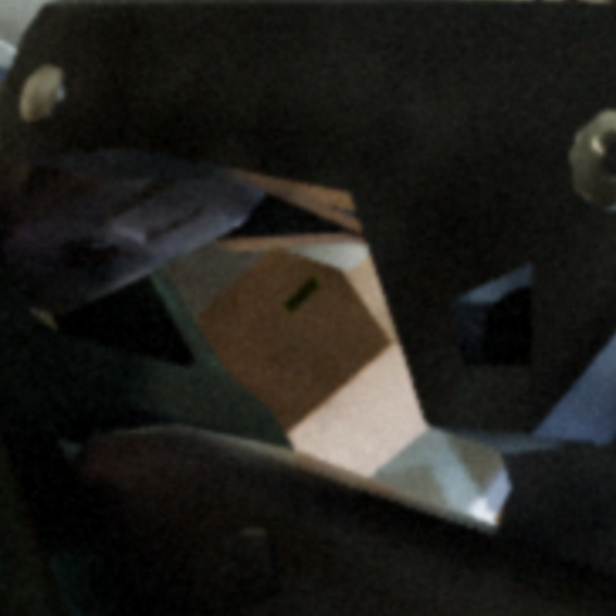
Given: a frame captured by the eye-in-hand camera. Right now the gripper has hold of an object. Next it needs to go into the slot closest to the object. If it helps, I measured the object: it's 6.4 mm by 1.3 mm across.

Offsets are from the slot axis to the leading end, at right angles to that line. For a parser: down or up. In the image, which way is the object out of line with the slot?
up

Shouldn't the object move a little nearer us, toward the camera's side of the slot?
No

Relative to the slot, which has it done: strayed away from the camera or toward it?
toward

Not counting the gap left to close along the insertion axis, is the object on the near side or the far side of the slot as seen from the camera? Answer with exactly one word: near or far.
near
